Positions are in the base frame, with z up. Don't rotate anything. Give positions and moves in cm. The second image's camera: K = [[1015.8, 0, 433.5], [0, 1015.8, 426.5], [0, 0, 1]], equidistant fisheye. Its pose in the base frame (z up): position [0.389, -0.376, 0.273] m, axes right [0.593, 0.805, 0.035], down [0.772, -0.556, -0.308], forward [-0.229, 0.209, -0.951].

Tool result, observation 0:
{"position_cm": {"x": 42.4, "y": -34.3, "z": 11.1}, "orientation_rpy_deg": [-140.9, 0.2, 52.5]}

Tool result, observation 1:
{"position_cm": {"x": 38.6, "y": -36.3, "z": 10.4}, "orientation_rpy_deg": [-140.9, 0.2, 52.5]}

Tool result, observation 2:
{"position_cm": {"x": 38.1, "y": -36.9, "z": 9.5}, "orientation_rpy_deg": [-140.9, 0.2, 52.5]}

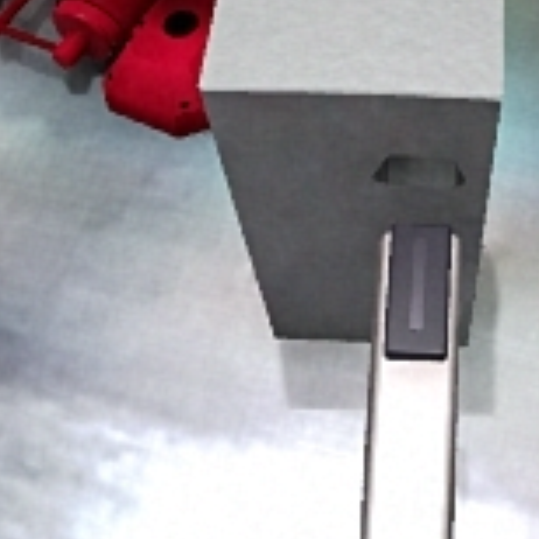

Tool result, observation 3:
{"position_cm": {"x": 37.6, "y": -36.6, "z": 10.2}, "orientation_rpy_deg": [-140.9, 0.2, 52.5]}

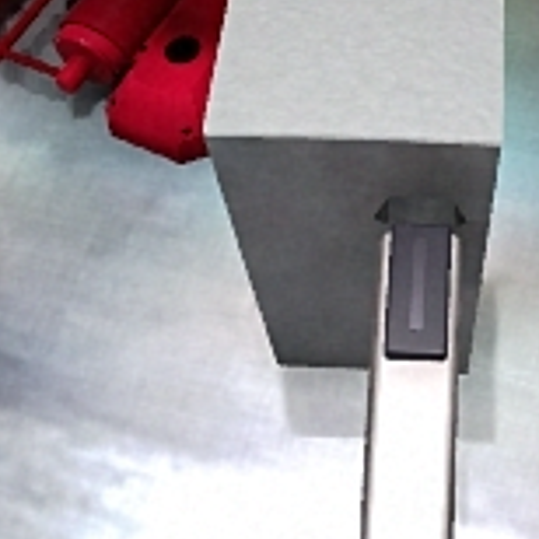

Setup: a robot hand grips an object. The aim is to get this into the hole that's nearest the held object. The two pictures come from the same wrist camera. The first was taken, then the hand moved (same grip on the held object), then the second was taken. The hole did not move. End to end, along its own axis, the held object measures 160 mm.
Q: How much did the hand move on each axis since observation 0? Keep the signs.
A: {"x": -4.8, "y": -2.3, "z": -0.9}

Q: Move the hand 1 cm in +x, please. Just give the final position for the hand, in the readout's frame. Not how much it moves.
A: {"x": 38.6, "y": -36.6, "z": 10.2}

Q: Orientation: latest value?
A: [-140.9, 0.2, 52.5]
